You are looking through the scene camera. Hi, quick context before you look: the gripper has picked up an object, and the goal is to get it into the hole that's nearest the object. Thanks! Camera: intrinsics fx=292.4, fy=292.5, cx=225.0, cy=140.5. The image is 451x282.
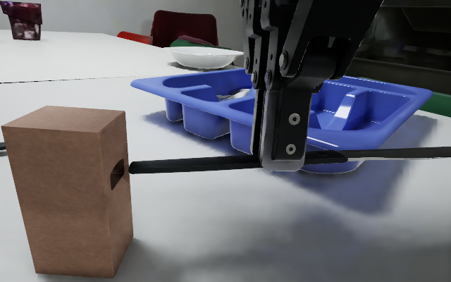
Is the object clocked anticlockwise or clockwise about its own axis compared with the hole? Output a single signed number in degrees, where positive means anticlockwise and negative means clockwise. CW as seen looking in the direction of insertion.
-6

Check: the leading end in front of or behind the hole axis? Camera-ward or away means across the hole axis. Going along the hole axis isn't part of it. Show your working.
Leading end at (129, 167), hole at (117, 172)
Gap along the axis ≈ 3.1 mm
Pushed straight in, it lands at (122, 167)
Its miss has a component of 4.4 px away from the viewer
Scale that way ≈ 0.73 px/mm
Offset = 4.4 / 0.73 = 6.0 mm
Answer: Behind

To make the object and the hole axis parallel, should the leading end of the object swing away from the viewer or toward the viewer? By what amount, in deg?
9° away

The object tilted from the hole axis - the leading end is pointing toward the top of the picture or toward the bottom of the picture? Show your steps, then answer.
Leading end at (129, 167)
50 mm back along its center line: (230, 162)
If it were straight, that would be at (231, 174)
The difference has a component of 12.8 px toward the top of the picture
At about 2.0 px/mm, that's 12.8 / 2.0 = 6.4 mm
Its tail end leans asin(6.4 / 50) = 7° that way, so its leading end points toward the bottom of the picture
Answer: Down
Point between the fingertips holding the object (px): (274, 161)
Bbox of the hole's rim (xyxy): [110, 158, 124, 189]
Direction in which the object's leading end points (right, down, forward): [-0.98, 0.04, -0.17]
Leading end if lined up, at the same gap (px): (124, 173)
